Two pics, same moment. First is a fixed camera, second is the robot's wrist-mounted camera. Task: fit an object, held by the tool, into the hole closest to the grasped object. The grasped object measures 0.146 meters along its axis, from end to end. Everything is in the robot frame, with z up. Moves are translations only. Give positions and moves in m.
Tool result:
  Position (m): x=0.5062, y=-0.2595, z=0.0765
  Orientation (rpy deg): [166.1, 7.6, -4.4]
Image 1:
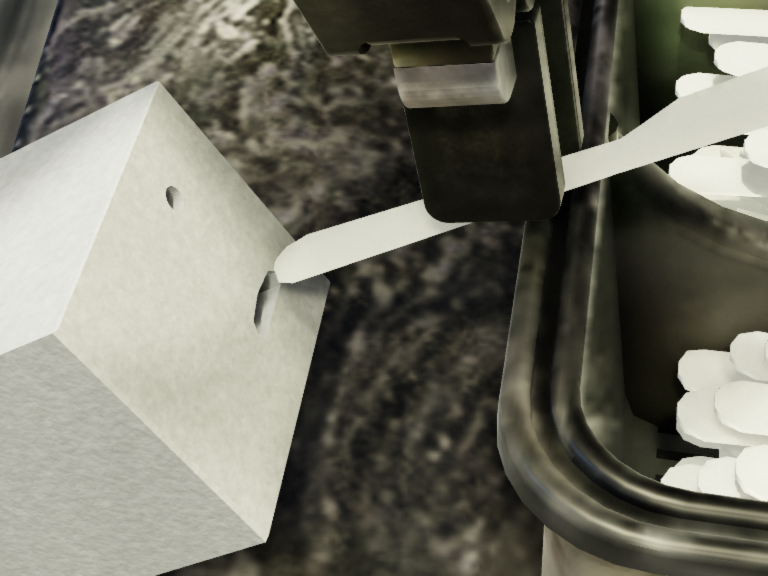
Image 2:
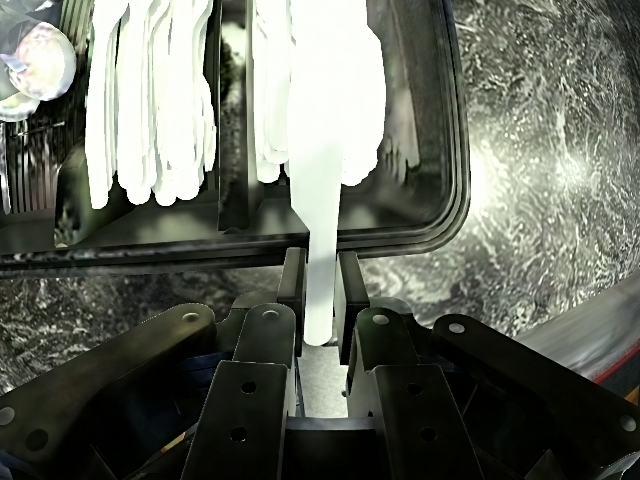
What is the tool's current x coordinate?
0.5062 m
